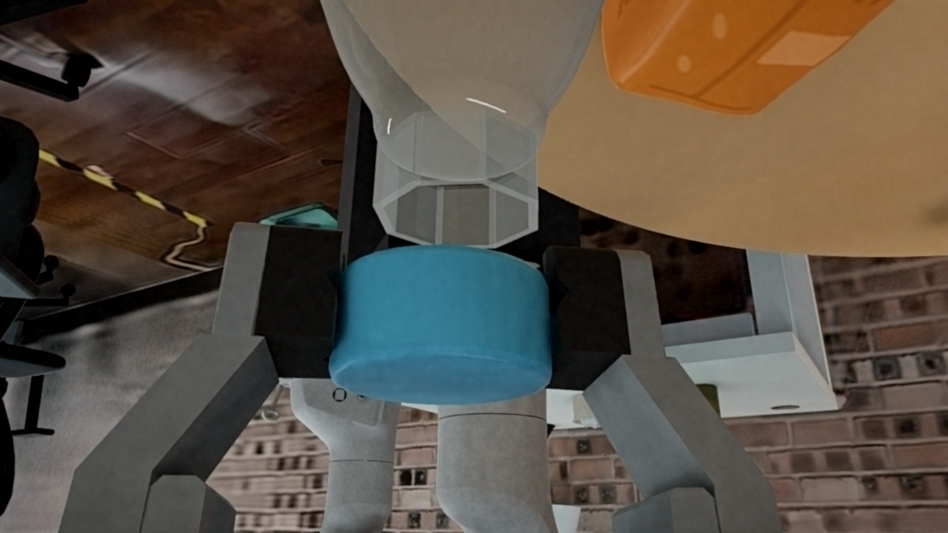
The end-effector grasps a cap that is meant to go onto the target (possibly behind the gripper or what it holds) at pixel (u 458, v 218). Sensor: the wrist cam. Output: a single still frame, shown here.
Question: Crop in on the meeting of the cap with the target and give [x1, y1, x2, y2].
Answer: [280, 150, 580, 450]
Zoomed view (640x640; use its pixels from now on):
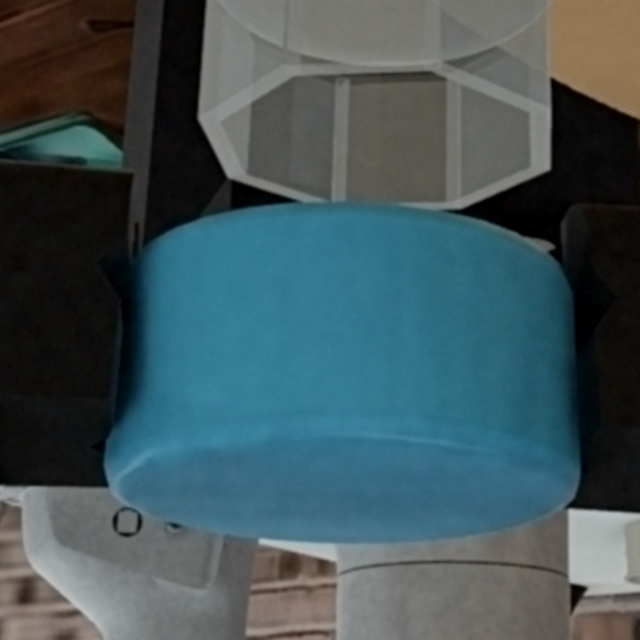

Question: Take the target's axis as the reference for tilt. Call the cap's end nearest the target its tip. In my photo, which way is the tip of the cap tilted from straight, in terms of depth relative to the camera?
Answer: Away from the camera

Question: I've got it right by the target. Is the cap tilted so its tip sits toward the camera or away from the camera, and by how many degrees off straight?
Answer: Tip away from the camera, 2°

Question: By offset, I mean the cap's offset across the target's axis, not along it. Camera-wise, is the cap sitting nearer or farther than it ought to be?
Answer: farther

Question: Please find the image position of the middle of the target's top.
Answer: [381, 144]

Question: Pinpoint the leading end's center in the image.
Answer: [348, 287]

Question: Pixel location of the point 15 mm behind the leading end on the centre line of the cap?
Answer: [343, 501]

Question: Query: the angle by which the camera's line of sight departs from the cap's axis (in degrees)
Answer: 69 degrees

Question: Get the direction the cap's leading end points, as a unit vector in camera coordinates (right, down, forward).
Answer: [0.00, -0.92, 0.39]

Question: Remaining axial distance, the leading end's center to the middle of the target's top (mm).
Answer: 9.9 mm

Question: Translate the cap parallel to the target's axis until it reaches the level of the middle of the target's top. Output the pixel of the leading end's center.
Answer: [352, 158]

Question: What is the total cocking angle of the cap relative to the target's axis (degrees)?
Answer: 2 degrees
